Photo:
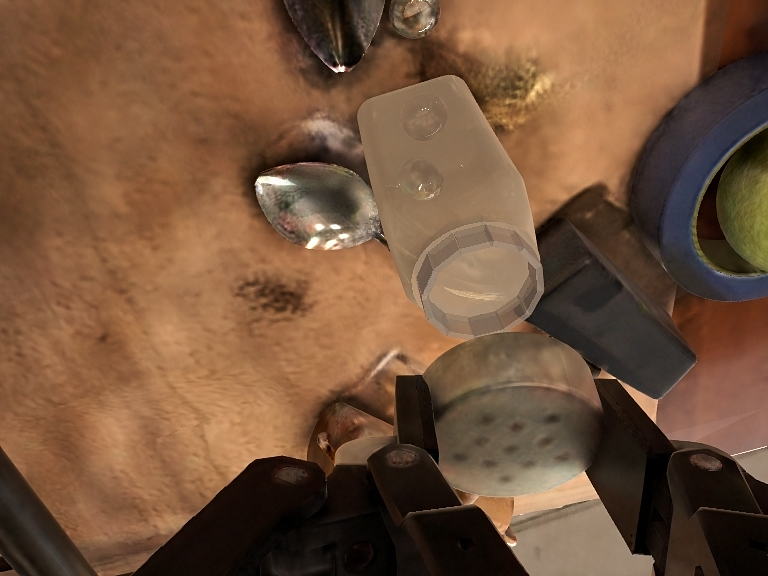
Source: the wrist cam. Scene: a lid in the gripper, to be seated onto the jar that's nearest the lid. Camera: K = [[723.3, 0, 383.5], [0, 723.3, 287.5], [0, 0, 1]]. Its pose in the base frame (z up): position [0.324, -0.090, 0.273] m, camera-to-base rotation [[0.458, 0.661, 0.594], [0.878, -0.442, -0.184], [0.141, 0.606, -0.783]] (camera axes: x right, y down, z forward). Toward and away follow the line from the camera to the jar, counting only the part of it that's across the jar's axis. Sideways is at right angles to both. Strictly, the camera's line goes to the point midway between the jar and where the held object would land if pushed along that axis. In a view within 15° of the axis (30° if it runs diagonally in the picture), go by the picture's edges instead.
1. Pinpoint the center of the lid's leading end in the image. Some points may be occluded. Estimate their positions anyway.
[502, 392]
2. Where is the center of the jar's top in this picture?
[483, 293]
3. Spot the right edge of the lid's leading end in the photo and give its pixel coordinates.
[589, 369]
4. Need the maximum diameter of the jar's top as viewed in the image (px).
127 px
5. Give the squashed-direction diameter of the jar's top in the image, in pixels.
94 px
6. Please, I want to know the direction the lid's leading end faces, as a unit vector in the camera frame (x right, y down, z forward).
[-0.01, -0.63, 0.78]
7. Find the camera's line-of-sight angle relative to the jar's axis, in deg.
41°
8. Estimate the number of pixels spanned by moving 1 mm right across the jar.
3.6
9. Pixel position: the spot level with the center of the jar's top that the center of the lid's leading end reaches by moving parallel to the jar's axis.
[463, 287]
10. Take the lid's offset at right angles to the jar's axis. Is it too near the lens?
Yes
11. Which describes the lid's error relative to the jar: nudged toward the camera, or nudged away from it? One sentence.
It's nudged toward the camera.
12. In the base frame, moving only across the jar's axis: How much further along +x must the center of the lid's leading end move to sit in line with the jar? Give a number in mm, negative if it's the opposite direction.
5.3
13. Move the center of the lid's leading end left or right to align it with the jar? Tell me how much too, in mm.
Right, 4.7 mm
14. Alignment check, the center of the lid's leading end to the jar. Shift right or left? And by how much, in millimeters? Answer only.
Right, 4.7 mm
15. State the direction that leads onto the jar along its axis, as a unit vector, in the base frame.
[0.00, 0.00, -1.00]
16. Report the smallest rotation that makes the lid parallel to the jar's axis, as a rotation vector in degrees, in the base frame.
[-7, 2, 0]
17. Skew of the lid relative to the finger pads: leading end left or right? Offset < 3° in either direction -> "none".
none
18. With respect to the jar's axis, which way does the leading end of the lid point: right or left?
Right
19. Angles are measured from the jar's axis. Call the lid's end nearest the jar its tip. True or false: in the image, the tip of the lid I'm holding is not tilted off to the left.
True
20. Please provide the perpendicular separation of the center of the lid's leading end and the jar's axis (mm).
6.7 mm
